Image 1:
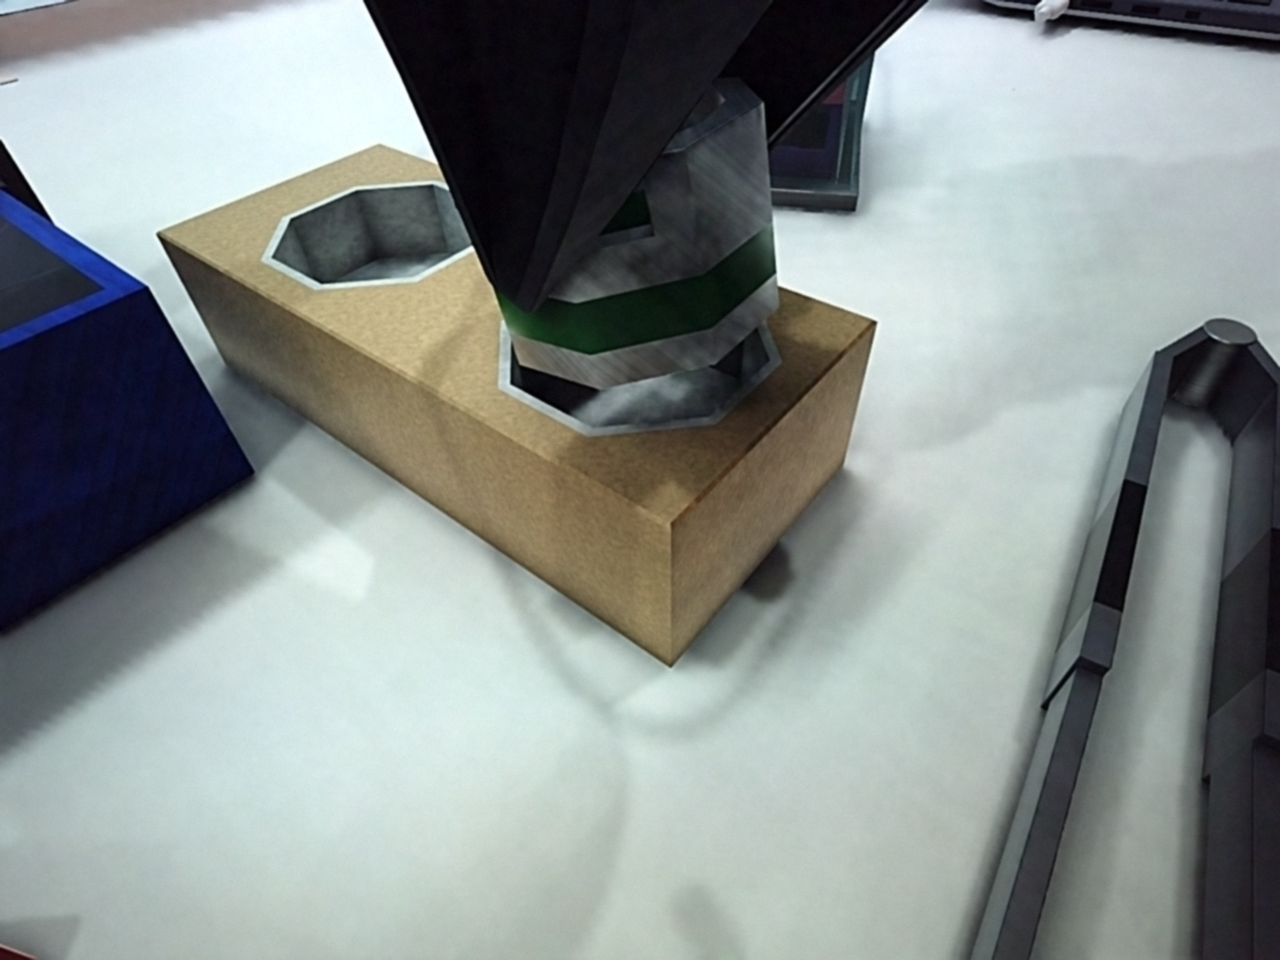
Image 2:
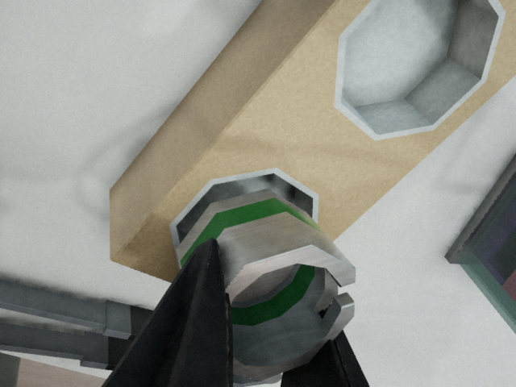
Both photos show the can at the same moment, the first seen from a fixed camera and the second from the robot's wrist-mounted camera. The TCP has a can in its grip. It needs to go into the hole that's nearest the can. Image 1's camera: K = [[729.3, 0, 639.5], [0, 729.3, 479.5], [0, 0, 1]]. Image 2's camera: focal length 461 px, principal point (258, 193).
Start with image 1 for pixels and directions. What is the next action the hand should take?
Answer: Swing the can's tail end 9° right and 5° closer to the camera, pivoting on its leading end. Shift the can 1 mm left and 2 mm farther from the camera. Then slide it straight in.
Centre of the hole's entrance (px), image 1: (635, 341)
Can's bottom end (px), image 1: (643, 312)
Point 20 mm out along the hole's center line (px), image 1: (631, 233)
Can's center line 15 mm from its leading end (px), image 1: (624, 224)
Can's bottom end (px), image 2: (246, 252)
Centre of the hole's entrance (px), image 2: (248, 232)
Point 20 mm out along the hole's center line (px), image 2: (264, 279)
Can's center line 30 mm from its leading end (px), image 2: (284, 318)
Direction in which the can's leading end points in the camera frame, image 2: [-0.34, -0.46, 0.82]
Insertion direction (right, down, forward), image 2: [-0.25, -0.60, 0.76]
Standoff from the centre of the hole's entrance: 7 mm
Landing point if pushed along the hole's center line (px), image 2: (241, 236)
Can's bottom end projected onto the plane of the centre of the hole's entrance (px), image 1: (644, 348)
